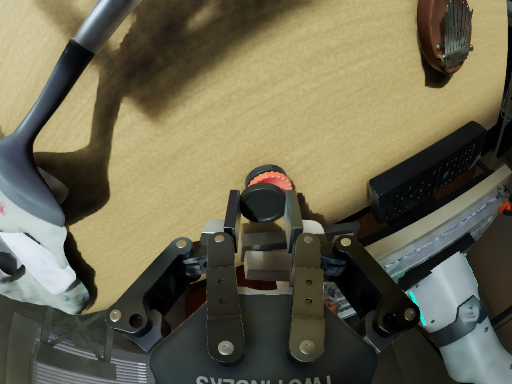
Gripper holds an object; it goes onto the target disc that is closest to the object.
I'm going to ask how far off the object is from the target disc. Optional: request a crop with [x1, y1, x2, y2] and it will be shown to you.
[210, 100, 330, 220]
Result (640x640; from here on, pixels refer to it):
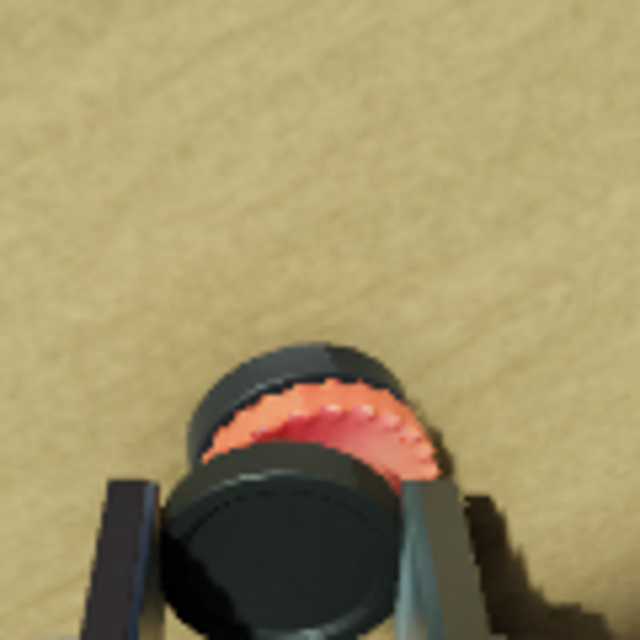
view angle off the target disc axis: 46 deg
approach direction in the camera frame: [-0.18, -0.68, 0.71]
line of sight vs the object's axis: 43 deg
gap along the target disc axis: 6 mm
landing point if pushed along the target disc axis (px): (274, 506)
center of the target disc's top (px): (323, 503)
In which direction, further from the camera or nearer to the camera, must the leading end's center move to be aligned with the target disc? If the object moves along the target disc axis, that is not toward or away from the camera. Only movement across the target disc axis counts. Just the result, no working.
further
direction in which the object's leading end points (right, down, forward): [0.02, -0.65, 0.76]
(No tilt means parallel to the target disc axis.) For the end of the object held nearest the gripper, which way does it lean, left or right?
left
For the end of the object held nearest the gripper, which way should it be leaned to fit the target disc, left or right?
right
